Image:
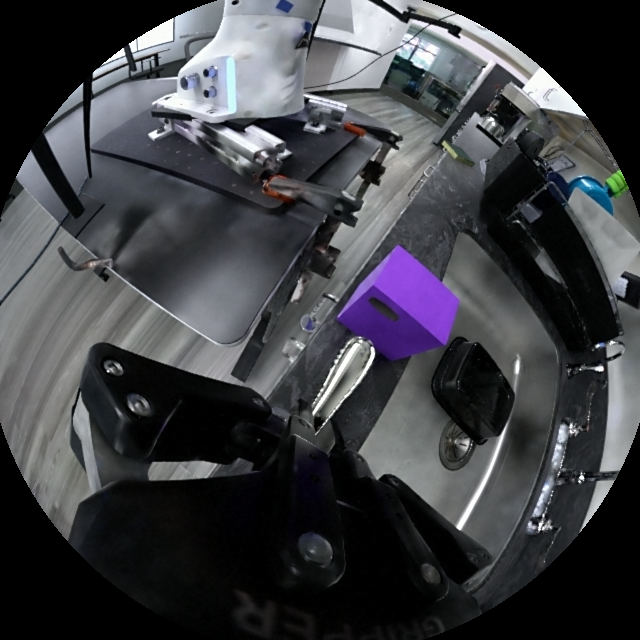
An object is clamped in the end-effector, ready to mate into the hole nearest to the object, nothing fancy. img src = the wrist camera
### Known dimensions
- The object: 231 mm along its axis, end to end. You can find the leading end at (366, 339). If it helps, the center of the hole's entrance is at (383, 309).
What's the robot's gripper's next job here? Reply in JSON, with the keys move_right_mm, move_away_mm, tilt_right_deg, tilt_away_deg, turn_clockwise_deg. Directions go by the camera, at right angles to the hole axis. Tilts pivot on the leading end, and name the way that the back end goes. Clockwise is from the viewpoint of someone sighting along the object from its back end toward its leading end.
{"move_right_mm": -0.3, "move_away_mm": 0.2, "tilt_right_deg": 2, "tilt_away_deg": -4, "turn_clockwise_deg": 0}
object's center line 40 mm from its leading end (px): (329, 396)
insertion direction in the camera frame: [0.54, -0.74, 0.39]
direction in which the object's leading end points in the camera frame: [0.56, -0.76, 0.32]
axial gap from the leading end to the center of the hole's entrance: 0.0253 m
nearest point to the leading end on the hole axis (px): (366, 339)
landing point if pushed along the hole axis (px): (384, 309)
